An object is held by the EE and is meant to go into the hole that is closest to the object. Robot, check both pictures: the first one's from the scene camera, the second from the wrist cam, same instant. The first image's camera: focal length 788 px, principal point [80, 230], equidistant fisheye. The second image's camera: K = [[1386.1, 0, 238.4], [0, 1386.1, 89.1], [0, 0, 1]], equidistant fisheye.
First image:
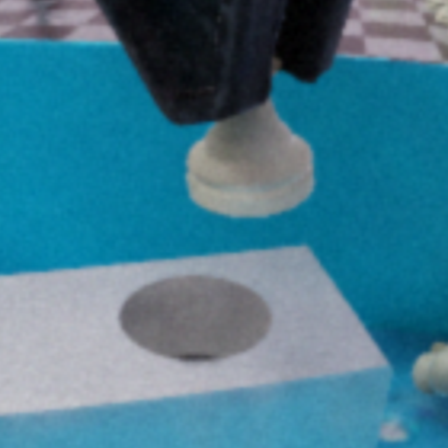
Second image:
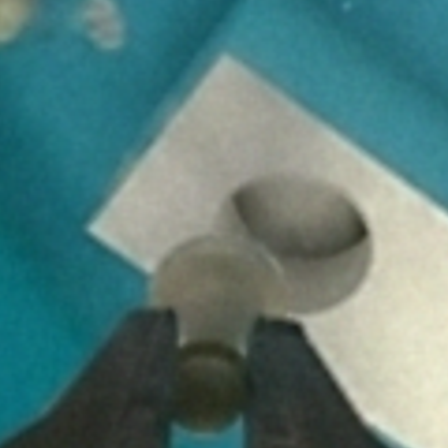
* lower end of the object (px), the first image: [251, 185]
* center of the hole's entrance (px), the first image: [195, 314]
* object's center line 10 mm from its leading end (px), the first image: [246, 114]
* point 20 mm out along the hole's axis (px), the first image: [198, 182]
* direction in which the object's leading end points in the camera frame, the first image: [0.15, 0.85, 0.51]
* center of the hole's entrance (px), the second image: [291, 246]
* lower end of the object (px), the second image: [219, 291]
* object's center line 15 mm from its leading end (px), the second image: [209, 367]
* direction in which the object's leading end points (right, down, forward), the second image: [0.06, -0.42, 0.91]
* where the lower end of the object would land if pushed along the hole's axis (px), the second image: [247, 214]
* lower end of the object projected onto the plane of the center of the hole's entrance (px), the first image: [244, 309]

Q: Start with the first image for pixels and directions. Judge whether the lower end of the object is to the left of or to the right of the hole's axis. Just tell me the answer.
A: right

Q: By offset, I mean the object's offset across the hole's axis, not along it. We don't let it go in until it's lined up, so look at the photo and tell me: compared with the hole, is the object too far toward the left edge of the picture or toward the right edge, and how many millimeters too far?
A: Toward the right edge, 6.8 mm

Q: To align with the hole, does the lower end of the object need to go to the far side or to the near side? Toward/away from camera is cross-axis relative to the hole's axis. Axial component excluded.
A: near side

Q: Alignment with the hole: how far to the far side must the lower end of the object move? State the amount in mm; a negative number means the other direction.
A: -1.8

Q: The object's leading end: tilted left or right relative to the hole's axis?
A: right

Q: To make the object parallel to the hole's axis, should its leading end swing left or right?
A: left

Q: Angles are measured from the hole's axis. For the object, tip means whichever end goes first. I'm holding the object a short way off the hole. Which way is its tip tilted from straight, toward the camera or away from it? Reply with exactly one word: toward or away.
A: away
